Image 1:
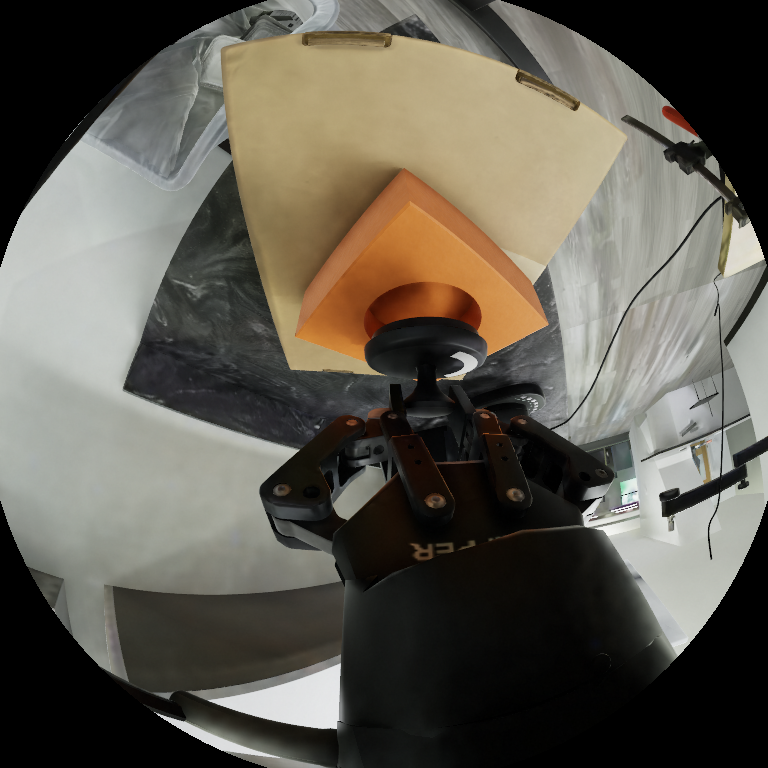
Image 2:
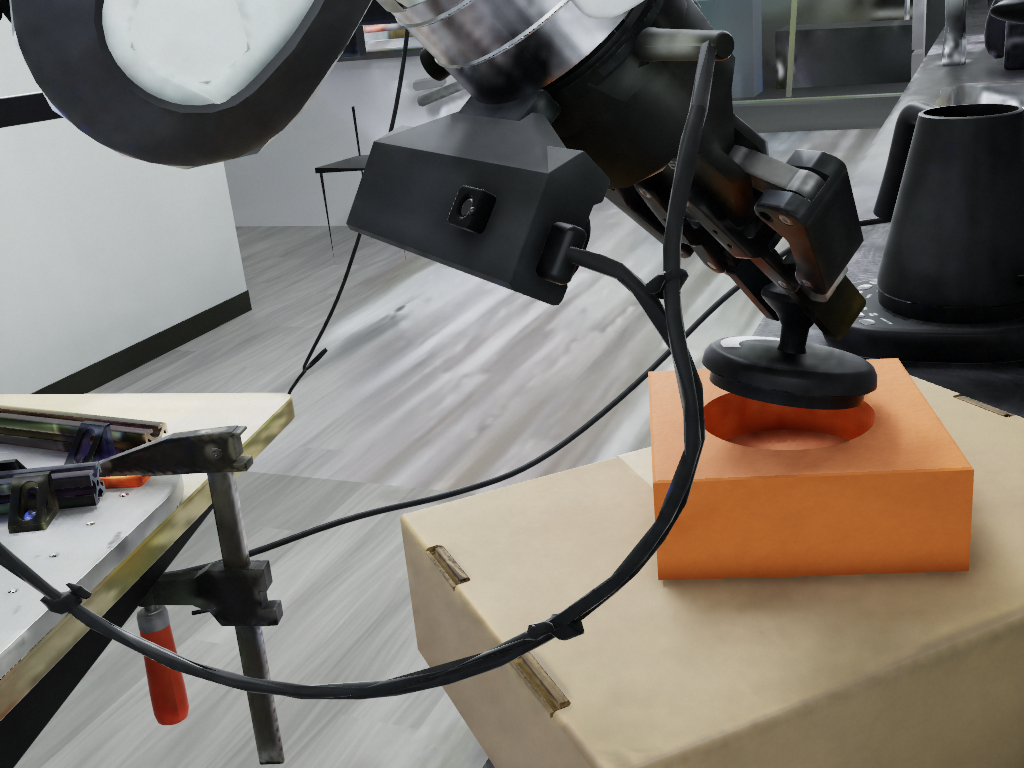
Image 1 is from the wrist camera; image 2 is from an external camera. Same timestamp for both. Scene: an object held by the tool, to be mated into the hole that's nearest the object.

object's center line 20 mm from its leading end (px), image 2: x=792, y=344
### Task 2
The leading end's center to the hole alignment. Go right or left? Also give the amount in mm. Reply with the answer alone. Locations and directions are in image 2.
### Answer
0.0 mm
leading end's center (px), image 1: x=425, y=341
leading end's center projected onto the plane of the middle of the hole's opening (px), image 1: x=424, y=325
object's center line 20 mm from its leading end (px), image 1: x=426, y=371
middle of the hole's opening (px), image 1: x=423, y=324
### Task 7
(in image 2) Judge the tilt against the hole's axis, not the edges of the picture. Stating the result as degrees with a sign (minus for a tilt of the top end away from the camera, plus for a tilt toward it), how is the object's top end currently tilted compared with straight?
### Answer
-8°
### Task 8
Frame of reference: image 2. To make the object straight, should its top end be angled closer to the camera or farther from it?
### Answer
It should be angled closer to the camera.
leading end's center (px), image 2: x=785, y=388
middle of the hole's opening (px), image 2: x=785, y=415
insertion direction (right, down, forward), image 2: [0.09, 0.93, 0.34]
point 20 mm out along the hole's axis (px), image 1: x=425, y=350
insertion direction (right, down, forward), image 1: [0.00, -0.90, 0.44]
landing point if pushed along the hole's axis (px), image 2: x=785, y=414
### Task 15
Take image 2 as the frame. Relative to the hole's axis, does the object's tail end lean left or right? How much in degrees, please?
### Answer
right, 9°
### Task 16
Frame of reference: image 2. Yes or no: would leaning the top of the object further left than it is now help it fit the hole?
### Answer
yes
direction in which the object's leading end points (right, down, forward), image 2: [-0.10, 0.97, 0.24]
